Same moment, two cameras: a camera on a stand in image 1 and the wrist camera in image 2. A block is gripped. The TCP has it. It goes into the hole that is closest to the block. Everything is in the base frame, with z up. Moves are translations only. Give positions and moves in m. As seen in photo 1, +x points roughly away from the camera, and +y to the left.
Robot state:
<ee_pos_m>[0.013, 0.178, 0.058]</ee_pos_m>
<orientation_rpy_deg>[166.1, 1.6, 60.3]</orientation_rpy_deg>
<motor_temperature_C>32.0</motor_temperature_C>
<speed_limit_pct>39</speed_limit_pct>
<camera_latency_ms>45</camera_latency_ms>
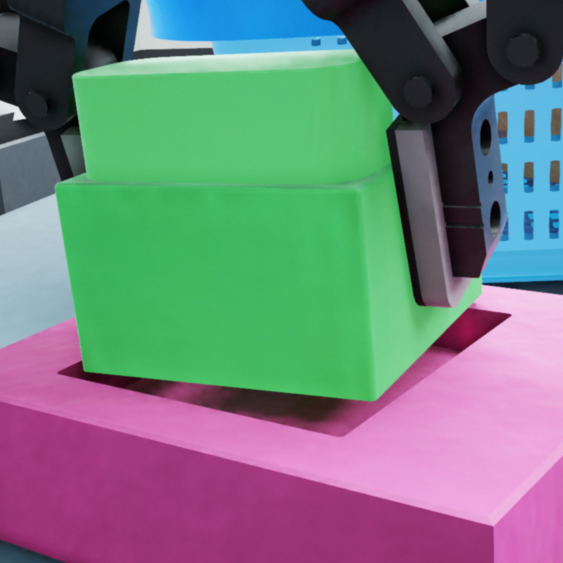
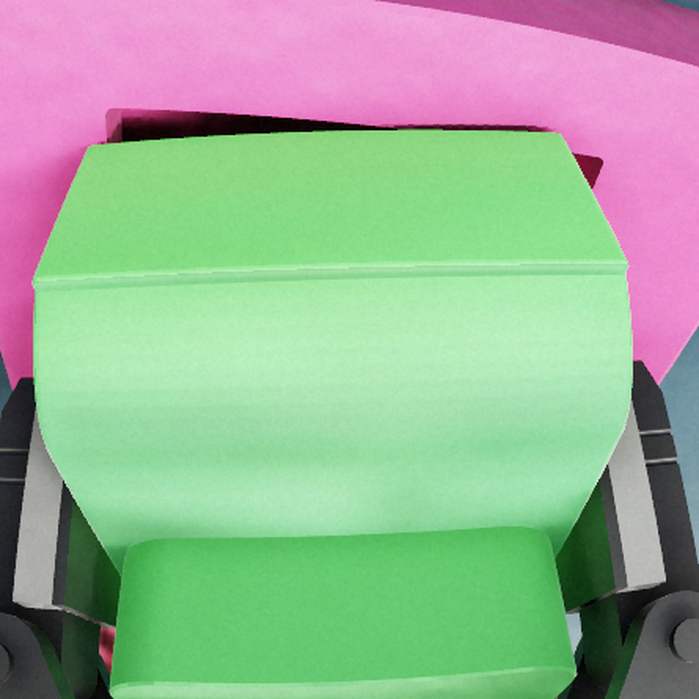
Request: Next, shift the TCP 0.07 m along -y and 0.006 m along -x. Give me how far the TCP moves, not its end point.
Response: [-0.006, -0.070, 0.000]

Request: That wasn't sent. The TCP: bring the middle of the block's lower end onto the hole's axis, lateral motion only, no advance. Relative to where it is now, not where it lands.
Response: [-0.003, 0.001, 0.000]
